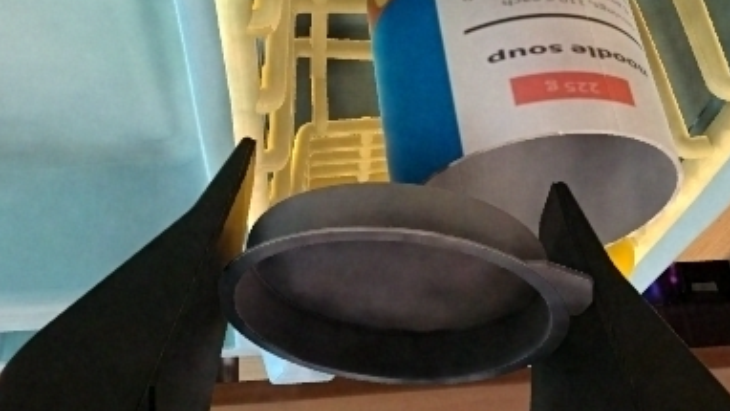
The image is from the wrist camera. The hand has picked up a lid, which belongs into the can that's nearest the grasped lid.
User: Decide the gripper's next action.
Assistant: Tilt the lid's tail end 9.7° right and 5.7° to the far side, pivoting on its leading end. Shift the lid 30 mm right and 14 mm to the far side. Then guide it straight in.
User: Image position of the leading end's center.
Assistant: [396, 266]
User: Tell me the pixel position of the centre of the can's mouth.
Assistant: [536, 210]
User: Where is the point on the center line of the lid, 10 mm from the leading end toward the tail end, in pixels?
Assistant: [392, 312]
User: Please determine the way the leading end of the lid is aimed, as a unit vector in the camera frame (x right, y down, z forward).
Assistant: [0.09, -0.83, 0.55]
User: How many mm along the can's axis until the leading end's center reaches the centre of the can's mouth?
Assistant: 14 mm
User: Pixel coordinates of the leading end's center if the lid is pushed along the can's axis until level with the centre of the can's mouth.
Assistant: [388, 203]
